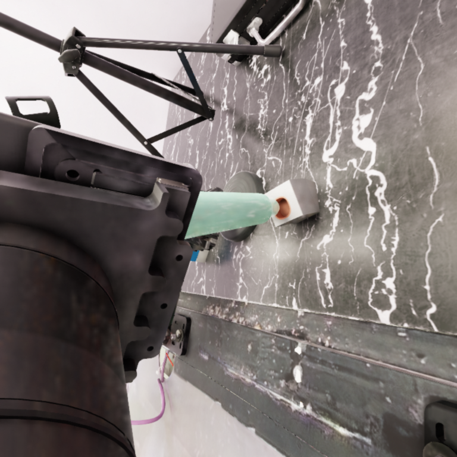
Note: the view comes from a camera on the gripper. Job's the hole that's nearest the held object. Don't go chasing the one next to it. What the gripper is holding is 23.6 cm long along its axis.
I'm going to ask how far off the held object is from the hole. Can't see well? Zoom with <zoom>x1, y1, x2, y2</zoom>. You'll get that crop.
<zoom>190, 150, 290, 250</zoom>
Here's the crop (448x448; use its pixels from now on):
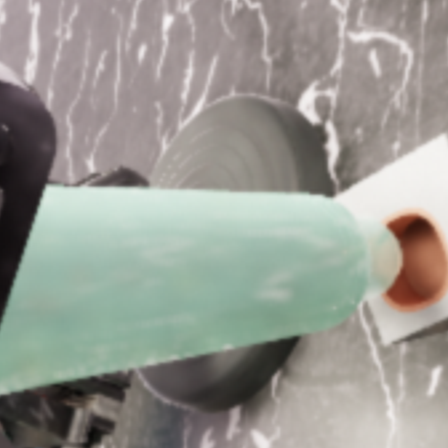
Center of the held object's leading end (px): [374, 258]
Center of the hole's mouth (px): [409, 260]
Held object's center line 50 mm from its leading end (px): [280, 265]
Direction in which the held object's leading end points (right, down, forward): [0.55, -0.10, 0.83]
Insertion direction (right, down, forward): [0.72, -0.15, 0.68]
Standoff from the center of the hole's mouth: 2.8 mm
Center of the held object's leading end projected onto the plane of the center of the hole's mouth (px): [380, 256]
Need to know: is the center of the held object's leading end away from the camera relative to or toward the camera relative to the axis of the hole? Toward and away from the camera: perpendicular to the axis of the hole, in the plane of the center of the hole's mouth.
Away
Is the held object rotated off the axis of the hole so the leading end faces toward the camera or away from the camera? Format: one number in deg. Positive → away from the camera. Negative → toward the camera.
13
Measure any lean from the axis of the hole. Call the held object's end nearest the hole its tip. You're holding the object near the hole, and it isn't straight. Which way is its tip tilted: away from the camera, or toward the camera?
away
